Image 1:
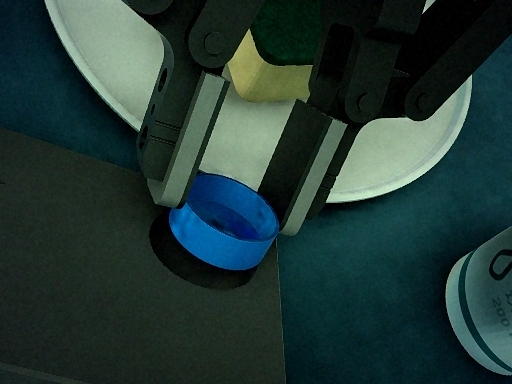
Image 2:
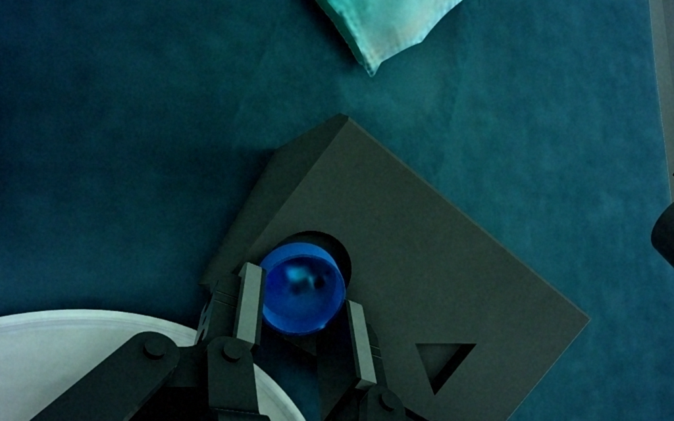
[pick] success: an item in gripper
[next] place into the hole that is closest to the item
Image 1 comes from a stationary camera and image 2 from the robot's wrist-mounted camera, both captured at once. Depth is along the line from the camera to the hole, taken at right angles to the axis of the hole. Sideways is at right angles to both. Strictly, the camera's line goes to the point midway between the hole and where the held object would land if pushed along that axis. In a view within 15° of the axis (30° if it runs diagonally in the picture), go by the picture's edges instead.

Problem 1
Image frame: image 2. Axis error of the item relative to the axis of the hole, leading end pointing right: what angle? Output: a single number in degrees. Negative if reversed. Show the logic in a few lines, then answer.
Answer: Leading end at (297,282)
10 mm back along its center line: (301,294)
If it were straight, that would be at (303,294)
The difference has a component of 1.9 px left
At about 3.02 px/mm, that's 1.9 / 3.02 = 0.6 mm
Its back end leans asin(0.6 / 10) = 3° that way, so its leading end points right
Answer: 3
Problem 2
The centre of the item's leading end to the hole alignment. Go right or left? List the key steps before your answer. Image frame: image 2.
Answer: Leading end at (297,282), hole at (307,274)
Gap along the axis ≈ 2.7 mm
Pushed straight in, it lands at (295,279)
Its miss has a component of 12.8 px left
Scale that way ≈ 2.81 px/mm
Offset = 12.8 / 2.81 = 4.6 mm
Answer: right
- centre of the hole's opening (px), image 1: (205,246)
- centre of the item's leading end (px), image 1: (217,233)
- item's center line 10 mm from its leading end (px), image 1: (231,207)
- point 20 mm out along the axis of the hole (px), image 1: (230,193)
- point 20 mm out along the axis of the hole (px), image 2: (320,298)
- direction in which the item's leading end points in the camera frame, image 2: [-0.20, -0.29, 0.94]
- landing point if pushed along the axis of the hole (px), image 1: (213,240)
